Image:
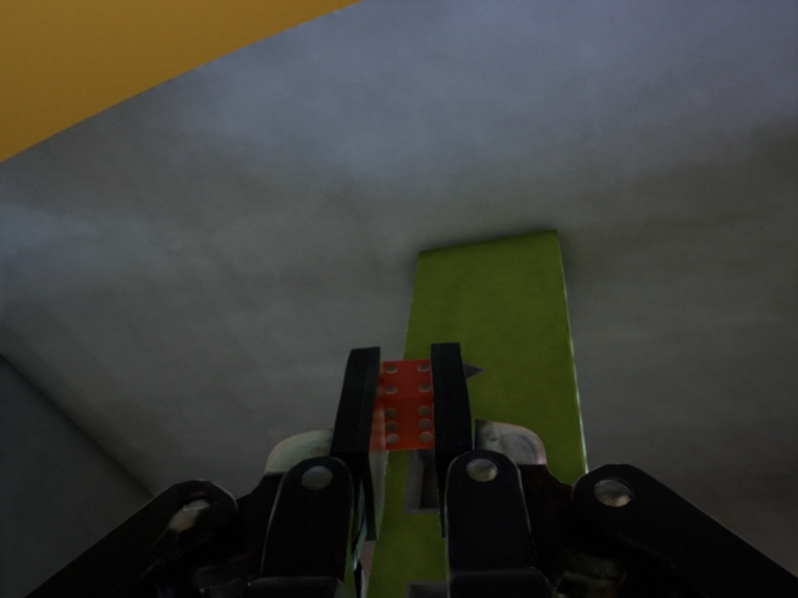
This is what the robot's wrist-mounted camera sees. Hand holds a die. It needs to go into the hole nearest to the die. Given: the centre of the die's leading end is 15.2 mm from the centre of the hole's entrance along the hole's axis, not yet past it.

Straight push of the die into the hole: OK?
Not yet. Tilt the die's rear end 15 degrees left and 7 degrees towards the camera, pivoting on its leading end. Roll it 9 degrees clockwise, as seen from its rear end. Move the die 2.9 mm right and 5.2 mm towards the camera. Then slide it straight in.
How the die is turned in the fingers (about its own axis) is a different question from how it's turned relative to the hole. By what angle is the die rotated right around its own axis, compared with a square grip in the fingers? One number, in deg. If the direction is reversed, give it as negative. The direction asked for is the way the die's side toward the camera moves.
1
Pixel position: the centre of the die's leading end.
(410,428)
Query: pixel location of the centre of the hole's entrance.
(445,474)
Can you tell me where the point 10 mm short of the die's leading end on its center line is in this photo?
(407,394)
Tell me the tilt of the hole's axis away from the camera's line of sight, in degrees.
35 degrees
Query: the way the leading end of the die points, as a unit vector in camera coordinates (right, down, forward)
[0.07, 0.86, 0.50]
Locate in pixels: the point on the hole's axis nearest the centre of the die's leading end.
(429,438)
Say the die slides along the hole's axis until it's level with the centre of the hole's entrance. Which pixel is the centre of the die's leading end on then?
(427,463)
